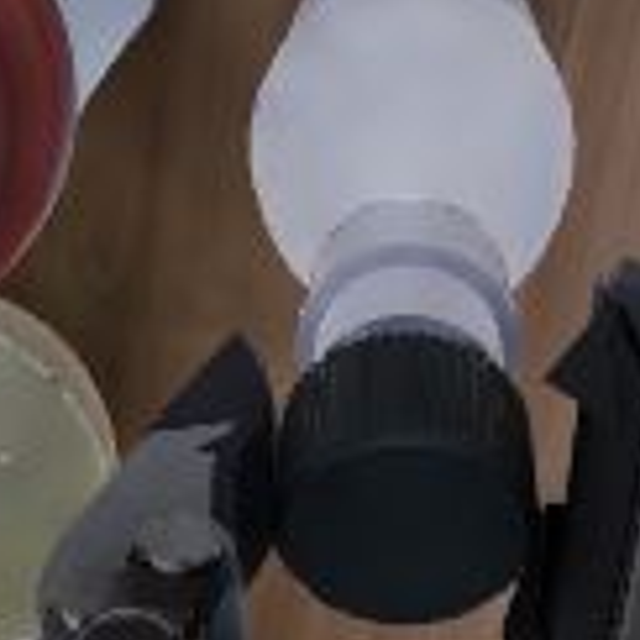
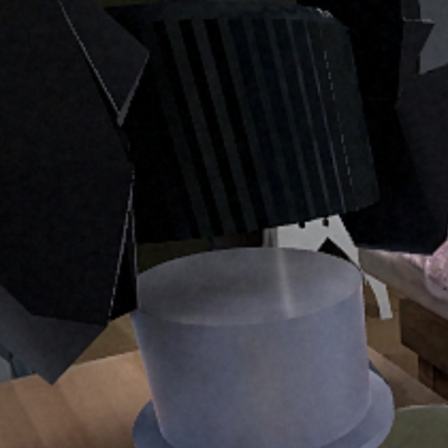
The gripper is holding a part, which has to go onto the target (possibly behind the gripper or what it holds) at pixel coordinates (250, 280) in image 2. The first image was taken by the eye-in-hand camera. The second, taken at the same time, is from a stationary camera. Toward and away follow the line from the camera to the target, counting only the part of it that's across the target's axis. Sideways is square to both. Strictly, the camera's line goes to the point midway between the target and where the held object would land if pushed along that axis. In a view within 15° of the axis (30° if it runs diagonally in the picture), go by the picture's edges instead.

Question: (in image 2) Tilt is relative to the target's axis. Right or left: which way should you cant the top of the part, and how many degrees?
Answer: Right, 6 degrees
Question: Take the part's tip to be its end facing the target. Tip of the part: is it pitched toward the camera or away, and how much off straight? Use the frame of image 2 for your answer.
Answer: Toward, 10°
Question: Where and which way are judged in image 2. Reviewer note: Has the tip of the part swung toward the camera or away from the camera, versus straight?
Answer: The tip has swung 10° toward the camera.
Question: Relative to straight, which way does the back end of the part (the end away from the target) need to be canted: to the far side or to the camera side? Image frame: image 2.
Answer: Camera side
